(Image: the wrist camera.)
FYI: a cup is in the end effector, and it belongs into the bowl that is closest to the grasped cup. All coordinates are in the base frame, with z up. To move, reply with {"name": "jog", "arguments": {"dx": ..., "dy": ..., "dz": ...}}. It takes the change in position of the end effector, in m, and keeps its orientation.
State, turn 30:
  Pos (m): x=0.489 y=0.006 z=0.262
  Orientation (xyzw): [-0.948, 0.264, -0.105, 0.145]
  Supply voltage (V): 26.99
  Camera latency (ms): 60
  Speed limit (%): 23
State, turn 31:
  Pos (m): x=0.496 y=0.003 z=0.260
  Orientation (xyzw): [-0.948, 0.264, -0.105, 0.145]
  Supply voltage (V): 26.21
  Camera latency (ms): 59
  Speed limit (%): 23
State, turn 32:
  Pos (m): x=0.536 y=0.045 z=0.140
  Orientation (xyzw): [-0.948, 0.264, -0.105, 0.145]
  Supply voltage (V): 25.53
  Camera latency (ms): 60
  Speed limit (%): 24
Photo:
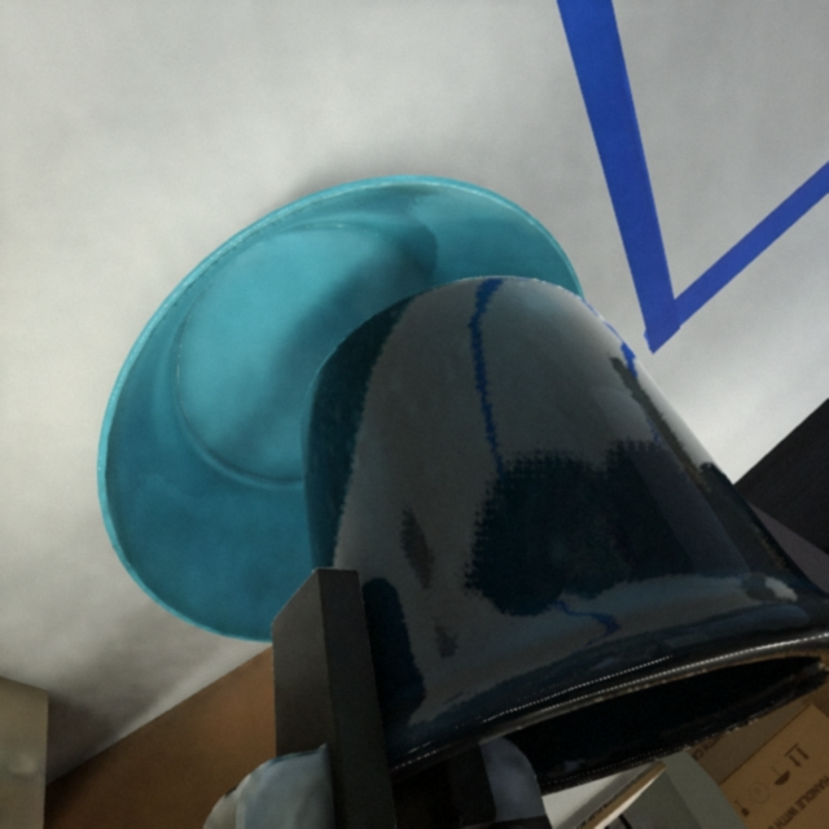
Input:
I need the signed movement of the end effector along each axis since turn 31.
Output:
x=0.040 y=0.042 z=-0.120
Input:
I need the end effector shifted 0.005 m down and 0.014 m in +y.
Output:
{"name": "jog", "arguments": {"dx": 0.000, "dy": 0.014, "dz": -0.005}}
